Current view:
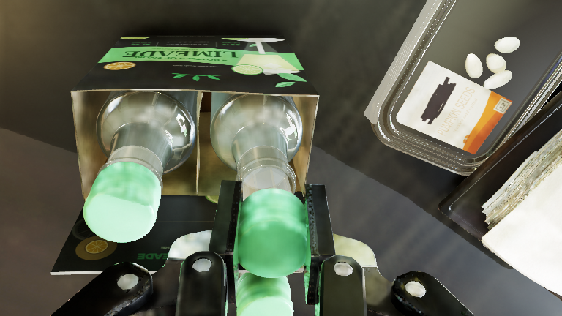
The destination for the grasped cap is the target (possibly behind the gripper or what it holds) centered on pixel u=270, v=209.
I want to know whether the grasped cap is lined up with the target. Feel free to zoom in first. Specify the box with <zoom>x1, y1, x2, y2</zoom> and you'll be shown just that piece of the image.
<zoom>200, 140, 320, 260</zoom>
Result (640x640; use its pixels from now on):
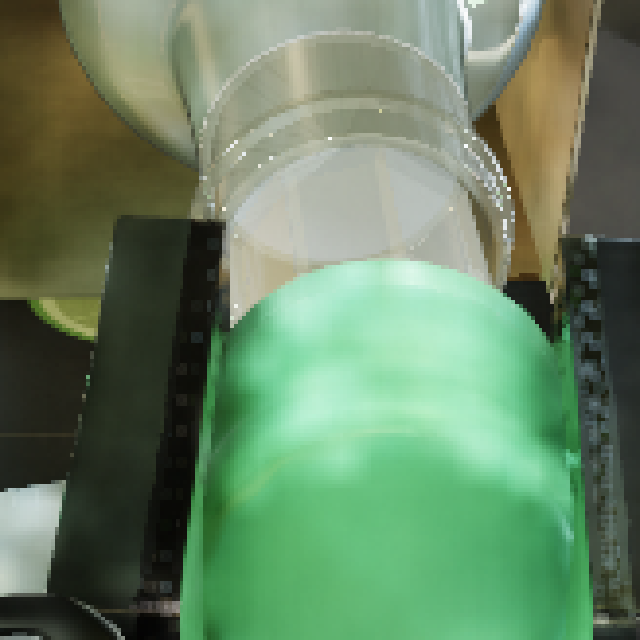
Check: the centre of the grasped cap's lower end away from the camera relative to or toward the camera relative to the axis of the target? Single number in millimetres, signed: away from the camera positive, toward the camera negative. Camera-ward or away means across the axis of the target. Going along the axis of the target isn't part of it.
-3
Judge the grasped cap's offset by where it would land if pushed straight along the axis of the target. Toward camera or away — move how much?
3 mm away from the camera.
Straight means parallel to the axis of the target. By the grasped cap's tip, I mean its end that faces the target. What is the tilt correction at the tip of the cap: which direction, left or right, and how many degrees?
Left, 6°
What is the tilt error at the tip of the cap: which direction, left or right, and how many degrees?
Right, 6°
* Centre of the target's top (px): (375, 370)
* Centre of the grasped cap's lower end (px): (385, 413)
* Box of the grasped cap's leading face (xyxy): [200, 256, 570, 559]
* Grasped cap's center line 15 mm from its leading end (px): (386, 555)
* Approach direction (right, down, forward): [-0.12, -0.48, 0.87]
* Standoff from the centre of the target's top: 9 mm
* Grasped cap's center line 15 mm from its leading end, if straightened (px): (410, 558)
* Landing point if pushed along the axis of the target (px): (372, 339)
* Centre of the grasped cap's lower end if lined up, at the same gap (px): (388, 445)
